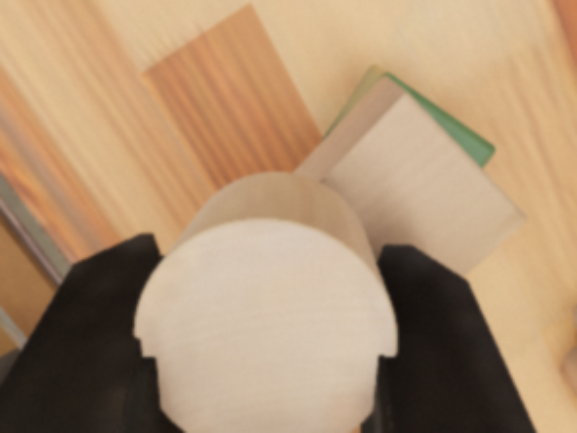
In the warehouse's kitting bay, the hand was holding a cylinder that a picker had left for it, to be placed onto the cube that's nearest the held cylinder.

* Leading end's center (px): (276, 264)
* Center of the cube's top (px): (403, 222)
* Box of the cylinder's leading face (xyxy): [185, 171, 368, 347]
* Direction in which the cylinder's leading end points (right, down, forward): [0.04, -0.35, 0.94]
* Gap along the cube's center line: 11.8 mm
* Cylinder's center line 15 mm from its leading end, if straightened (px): (271, 307)
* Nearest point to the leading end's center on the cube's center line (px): (415, 246)
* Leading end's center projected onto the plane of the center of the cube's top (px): (280, 238)
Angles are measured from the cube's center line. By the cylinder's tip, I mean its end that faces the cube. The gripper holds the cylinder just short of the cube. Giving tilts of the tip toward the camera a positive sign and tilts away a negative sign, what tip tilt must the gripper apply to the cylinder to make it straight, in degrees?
+4°
